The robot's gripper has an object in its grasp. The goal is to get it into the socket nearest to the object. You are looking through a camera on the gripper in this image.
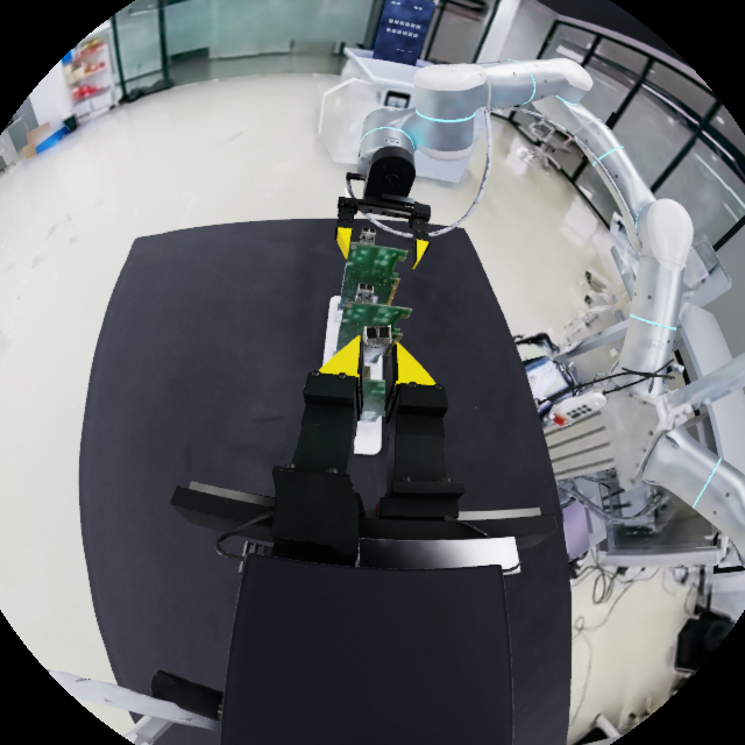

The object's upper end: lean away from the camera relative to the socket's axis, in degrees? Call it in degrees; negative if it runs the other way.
-20
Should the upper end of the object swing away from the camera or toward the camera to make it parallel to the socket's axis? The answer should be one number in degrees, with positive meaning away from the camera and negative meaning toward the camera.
20
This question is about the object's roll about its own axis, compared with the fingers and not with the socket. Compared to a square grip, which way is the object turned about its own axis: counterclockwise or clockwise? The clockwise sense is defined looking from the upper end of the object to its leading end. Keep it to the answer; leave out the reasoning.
Counterclockwise
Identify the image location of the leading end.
(372, 351)
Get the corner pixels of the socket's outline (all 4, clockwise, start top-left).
(353, 364), (370, 366), (370, 377), (352, 376)
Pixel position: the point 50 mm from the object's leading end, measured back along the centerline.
(377, 336)
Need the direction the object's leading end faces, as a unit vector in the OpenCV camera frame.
[-0.05, 0.09, 0.99]
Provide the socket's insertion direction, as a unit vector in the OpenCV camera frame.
[-0.18, 0.40, 0.90]
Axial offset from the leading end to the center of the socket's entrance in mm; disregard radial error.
33.8 mm
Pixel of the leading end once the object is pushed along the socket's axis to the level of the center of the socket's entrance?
(364, 371)
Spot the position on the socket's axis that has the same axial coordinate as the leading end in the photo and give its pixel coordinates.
(369, 351)
